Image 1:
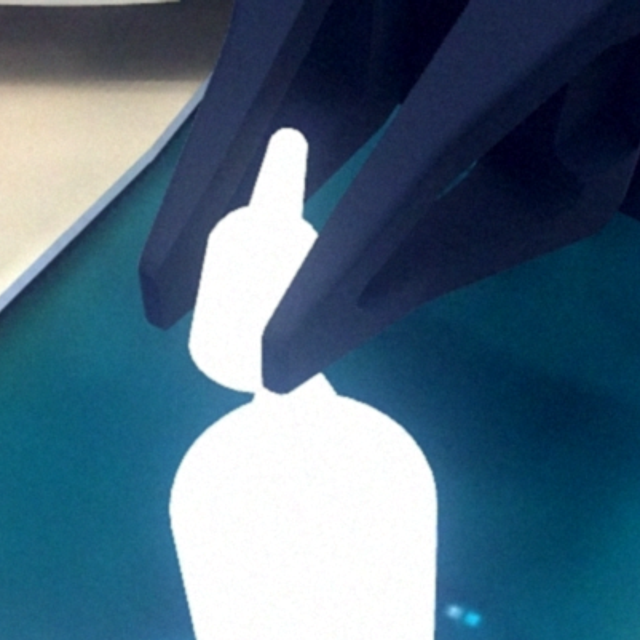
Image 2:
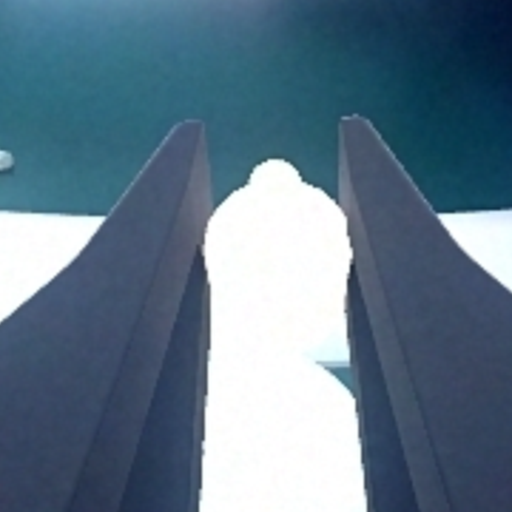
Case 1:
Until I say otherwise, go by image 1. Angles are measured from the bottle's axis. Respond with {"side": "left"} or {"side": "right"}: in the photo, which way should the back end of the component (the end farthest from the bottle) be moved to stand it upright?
{"side": "left"}
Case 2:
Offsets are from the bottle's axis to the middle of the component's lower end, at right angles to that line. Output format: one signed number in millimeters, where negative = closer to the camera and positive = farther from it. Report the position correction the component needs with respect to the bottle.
5.8
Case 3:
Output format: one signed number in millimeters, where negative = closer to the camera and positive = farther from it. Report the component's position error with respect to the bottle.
-5.8
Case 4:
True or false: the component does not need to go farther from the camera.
False
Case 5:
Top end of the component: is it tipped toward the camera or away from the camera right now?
away
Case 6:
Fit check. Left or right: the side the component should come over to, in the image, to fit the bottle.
Right
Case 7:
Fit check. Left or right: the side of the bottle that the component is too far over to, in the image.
Left
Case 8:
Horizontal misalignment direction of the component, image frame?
left
